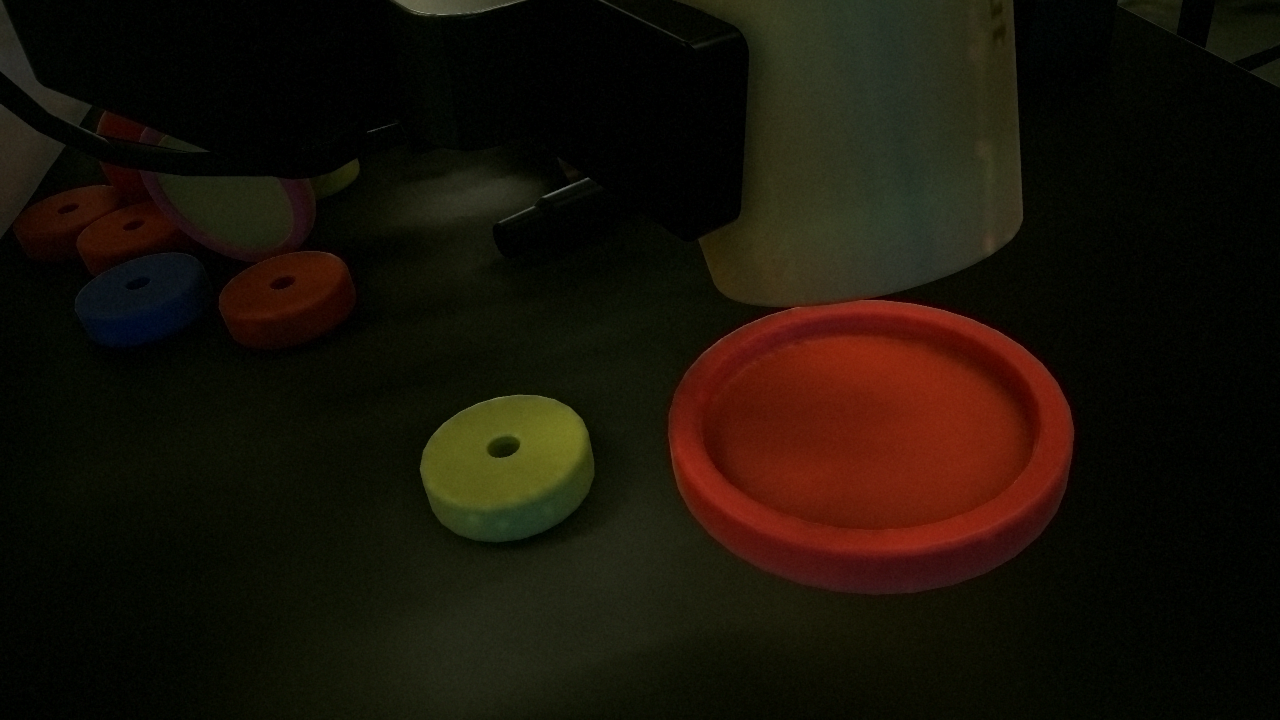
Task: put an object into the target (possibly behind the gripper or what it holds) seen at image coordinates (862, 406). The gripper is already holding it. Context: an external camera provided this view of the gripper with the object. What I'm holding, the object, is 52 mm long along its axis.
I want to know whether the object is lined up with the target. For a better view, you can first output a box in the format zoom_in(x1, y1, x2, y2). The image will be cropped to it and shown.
zoom_in(410, 0, 1130, 720)
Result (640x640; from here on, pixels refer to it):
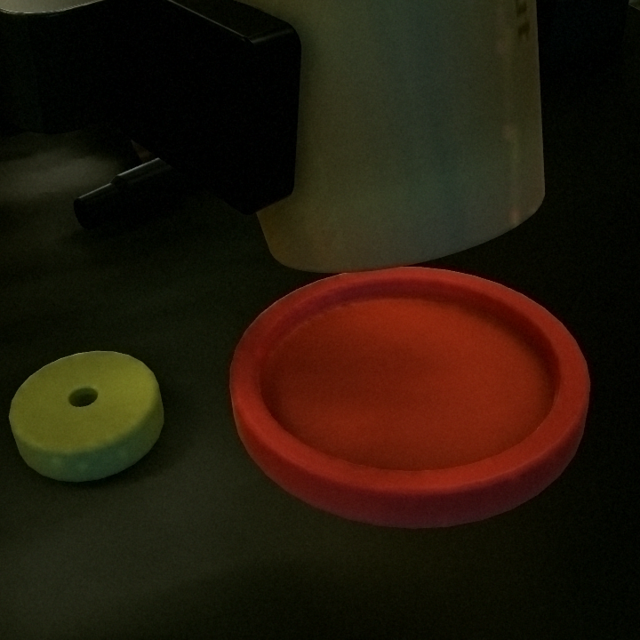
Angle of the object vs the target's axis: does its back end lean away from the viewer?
Yes
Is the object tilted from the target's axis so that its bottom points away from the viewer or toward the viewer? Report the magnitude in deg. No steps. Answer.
Toward, 12 degrees
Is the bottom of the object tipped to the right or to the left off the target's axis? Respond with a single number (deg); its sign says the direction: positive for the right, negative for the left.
11
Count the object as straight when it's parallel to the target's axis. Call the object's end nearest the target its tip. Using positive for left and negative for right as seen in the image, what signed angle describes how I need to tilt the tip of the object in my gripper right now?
11°
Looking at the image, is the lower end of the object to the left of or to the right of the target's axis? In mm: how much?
Left, 0.3 mm
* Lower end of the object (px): (402, 219)
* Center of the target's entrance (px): (402, 361)
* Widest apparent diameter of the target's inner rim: 304 px
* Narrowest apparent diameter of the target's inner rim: 190 px
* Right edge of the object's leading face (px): (545, 190)
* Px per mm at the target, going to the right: 6.6
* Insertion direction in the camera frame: [0.12, 0.80, 0.59]
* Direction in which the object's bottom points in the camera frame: [0.27, 0.89, 0.36]
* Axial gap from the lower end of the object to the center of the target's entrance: 25.4 mm
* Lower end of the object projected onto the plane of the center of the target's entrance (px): (400, 360)
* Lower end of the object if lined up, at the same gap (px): (404, 219)
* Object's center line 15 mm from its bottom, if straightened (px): (403, 118)
